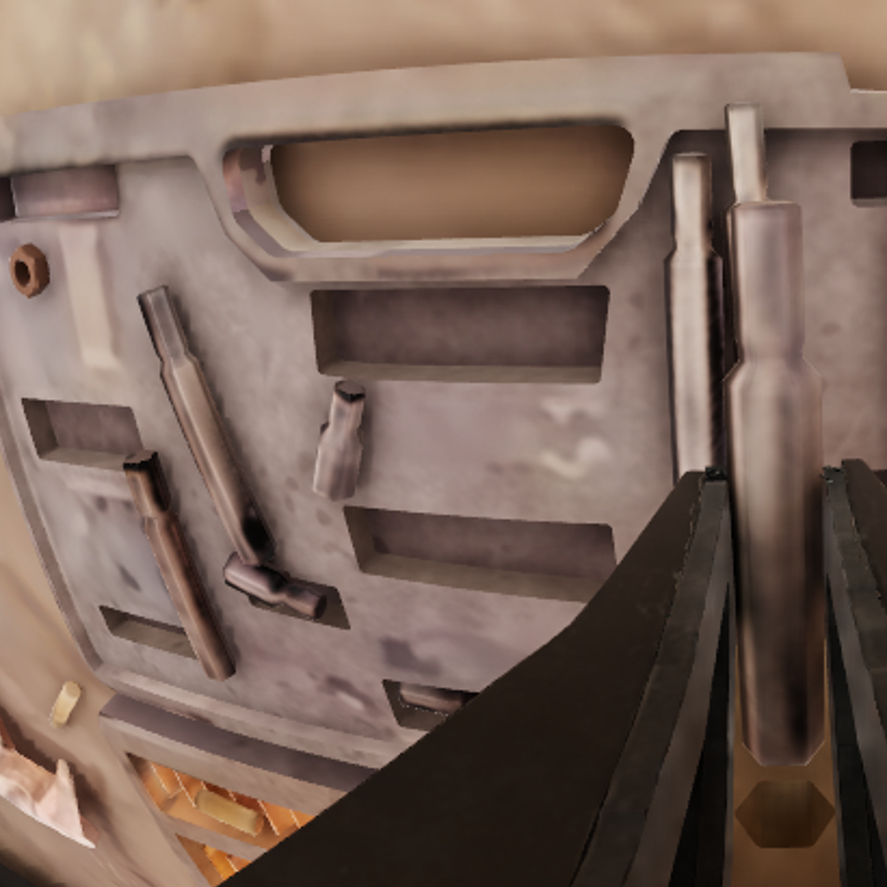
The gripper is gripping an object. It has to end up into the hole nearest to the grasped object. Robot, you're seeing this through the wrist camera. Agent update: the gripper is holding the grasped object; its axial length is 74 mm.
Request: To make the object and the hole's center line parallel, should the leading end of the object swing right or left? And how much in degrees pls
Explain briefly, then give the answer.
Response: Leading end at x=783, y=746
50 mm back along its center line: x=773, y=413
If it were straight, that would be at x=774, y=431
The difference has a component of 0.7 px left
At about 9.03 px/mm, that's 0.7 / 9.03 = 0.1 mm
Its back end leans asin(0.1 / 50) = 0° that way
Answer: 0°
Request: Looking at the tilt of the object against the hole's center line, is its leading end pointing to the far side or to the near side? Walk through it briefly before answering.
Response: Leading end at x=783, y=746
50 mm back along its center line: x=773, y=413
If it were straight, that would be at x=774, y=431
The difference has a component of 19.3 px to the far side
At about 3.79 px/mm, that's 19.3 / 3.79 = 5.1 mm
Its back end leans asin(5.1 / 50) = 6° that way, so its leading end points to the near side
Answer: near side
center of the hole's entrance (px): x=785, y=813
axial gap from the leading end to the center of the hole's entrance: 16.3 mm
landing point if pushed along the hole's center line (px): x=785, y=814
